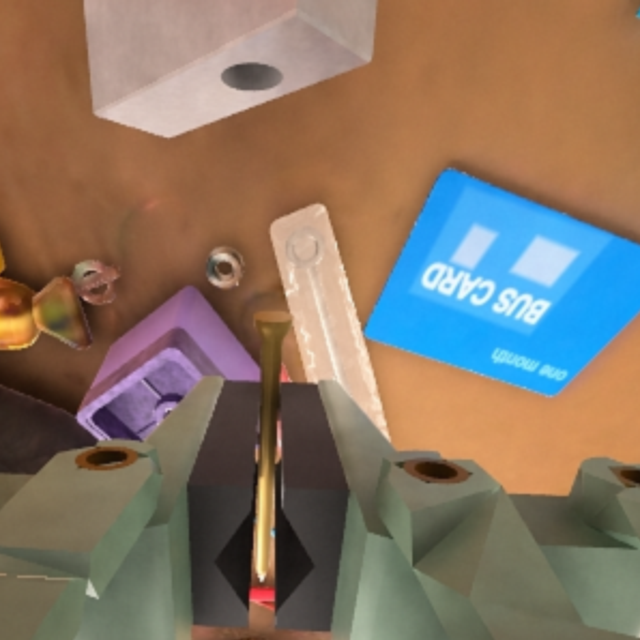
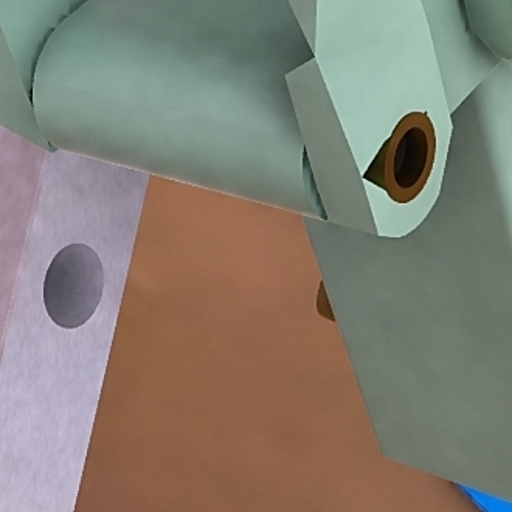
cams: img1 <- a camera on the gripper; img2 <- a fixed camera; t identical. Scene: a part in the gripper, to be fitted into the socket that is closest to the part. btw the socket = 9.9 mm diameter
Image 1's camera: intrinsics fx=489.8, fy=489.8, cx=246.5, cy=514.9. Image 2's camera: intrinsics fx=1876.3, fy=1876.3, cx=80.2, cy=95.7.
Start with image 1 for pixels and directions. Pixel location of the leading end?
[273, 316]
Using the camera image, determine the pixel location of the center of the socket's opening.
[251, 77]
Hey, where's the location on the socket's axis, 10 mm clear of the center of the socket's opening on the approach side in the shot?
[251, 153]
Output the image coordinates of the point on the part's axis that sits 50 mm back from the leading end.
[263, 530]
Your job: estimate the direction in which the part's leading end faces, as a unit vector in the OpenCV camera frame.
[0.01, -0.79, -0.61]
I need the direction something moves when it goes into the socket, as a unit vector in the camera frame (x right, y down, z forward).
[0.01, -0.93, -0.38]
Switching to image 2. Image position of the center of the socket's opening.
[74, 285]
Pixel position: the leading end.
[335, 284]
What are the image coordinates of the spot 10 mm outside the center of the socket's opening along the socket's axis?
[138, 298]
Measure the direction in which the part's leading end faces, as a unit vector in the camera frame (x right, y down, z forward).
[-0.77, -0.30, 0.56]
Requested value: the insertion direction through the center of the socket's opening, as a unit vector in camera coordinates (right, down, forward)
[-0.72, -0.07, 0.69]
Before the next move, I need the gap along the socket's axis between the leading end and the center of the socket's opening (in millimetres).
35.1 mm
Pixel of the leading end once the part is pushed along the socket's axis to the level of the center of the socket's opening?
[89, 241]
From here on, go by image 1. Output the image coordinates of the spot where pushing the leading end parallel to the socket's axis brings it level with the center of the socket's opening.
[280, 68]
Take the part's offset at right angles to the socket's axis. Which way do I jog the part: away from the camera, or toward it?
away
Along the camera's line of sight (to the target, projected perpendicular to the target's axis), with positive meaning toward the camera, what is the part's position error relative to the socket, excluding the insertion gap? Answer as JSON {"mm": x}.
{"mm": 3.1}
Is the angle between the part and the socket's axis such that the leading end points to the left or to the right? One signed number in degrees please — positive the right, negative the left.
1
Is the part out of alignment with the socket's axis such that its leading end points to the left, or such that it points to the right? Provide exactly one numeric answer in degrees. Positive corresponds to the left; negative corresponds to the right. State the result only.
-1
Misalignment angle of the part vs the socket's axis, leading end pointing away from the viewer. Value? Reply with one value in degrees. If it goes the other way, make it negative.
-16
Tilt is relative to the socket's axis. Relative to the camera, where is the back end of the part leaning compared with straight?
Away from the camera
